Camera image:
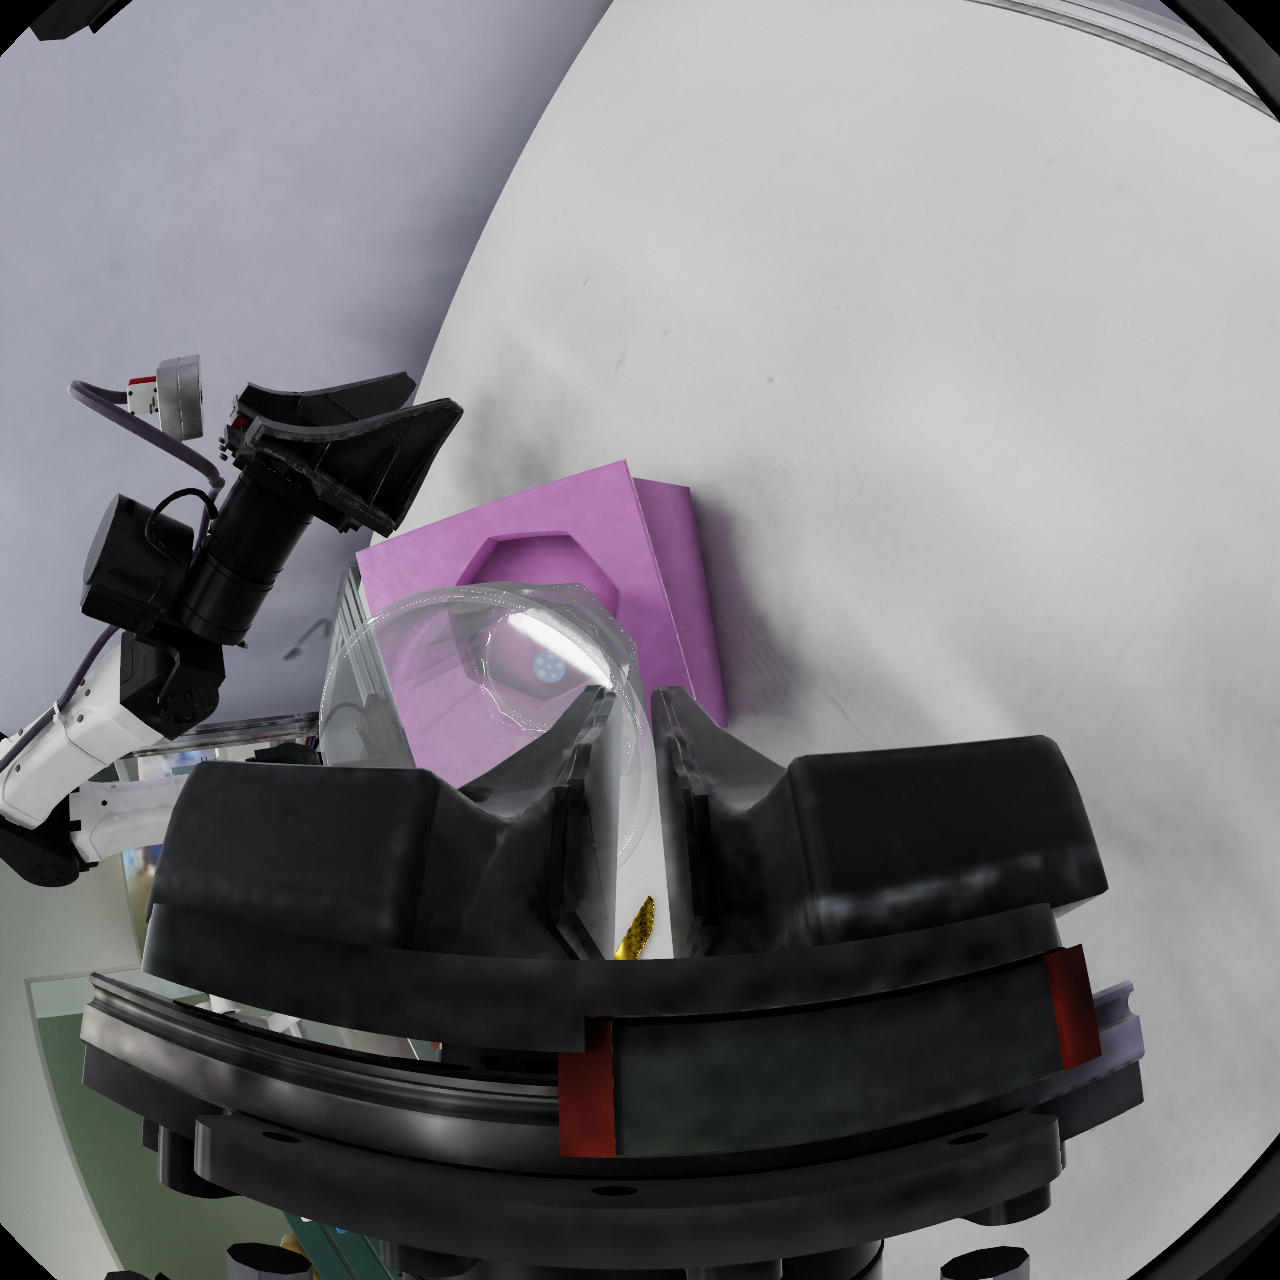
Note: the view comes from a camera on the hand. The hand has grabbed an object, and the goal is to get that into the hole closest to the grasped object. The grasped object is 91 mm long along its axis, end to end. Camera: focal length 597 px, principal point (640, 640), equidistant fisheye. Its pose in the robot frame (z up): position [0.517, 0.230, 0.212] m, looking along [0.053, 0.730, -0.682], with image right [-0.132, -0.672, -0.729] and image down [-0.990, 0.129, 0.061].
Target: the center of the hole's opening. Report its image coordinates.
(530, 617)

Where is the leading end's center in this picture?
(550, 665)

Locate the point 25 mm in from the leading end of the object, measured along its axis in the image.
(534, 685)

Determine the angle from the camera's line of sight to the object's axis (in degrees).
19.6

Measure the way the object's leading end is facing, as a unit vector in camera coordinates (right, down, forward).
[0.06, -0.23, 0.97]

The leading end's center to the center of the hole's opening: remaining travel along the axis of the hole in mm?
Can't tell exactly when looking along the axis: about 0 to 21 mm. A side view would settle it.

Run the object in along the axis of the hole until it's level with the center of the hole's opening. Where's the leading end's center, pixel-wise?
(553, 663)

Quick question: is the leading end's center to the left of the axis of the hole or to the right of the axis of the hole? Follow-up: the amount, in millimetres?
8.7 mm right

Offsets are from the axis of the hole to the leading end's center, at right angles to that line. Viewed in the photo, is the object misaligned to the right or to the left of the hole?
Right

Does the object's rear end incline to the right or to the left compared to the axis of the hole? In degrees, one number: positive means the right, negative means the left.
0.0

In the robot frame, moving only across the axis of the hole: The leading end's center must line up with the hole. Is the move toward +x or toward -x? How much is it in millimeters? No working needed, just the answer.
18.6 mm +x

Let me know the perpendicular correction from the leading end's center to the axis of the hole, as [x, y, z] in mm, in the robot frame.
[18.6, 3.0, 5.7]

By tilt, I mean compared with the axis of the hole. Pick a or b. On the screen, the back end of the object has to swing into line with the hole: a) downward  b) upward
b

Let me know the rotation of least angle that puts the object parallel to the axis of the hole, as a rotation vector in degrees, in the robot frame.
[1, 6, 6]

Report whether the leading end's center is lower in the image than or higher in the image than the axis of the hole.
lower

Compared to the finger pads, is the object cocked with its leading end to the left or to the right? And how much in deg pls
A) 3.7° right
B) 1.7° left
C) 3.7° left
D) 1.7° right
A
